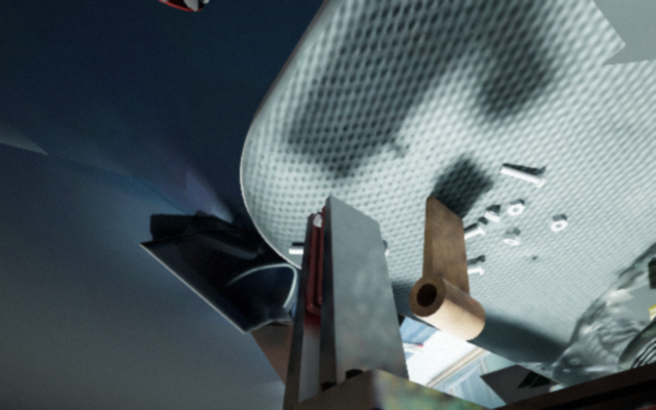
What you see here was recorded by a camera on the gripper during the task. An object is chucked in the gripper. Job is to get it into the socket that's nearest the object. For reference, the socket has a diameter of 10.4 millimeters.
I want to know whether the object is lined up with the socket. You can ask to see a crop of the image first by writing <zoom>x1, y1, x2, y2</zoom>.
<zoom>340, 230, 460, 350</zoom>
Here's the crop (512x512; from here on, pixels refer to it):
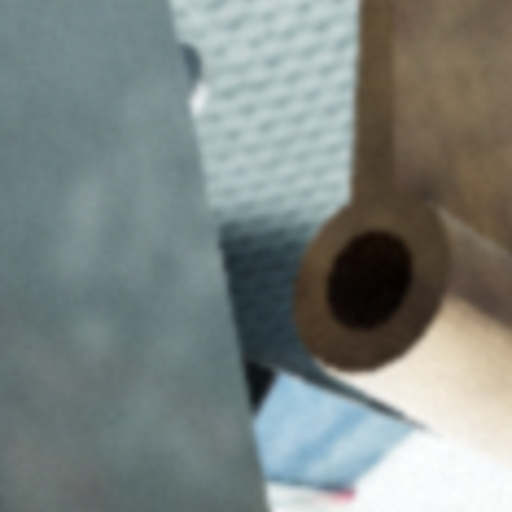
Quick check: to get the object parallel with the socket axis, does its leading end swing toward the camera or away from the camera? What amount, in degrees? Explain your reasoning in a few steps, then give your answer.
If it were straight, the object would be seen about 54° from end-on
It's seen about 51° from end-on
Its back end leans 54 - 51 = 3° toward the camera, so its leading end points away from the camera
Answer: 3° toward
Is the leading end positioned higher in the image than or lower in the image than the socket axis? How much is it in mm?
6.6 mm higher
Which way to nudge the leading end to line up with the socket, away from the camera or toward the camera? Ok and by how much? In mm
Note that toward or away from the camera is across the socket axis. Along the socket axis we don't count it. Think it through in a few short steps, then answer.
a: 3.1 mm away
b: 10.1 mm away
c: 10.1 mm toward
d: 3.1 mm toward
Leading end at [191, 89], socket at [368, 279]
Gap along the axis ≈ 21.8 mm
Pushed straight in, it lands at [339, 183]
Its miss has a component of 73.7 px away from the camera
Scale that way ≈ 7.3 px/mm
Offset = 73.7 / 7.3 = 10.1 mm
Answer: c
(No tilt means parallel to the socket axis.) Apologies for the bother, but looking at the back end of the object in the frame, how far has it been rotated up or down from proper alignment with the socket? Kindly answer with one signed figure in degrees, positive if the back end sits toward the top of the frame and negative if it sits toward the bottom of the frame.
-6°
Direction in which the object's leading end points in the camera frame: [0.80, 0.39, 0.46]
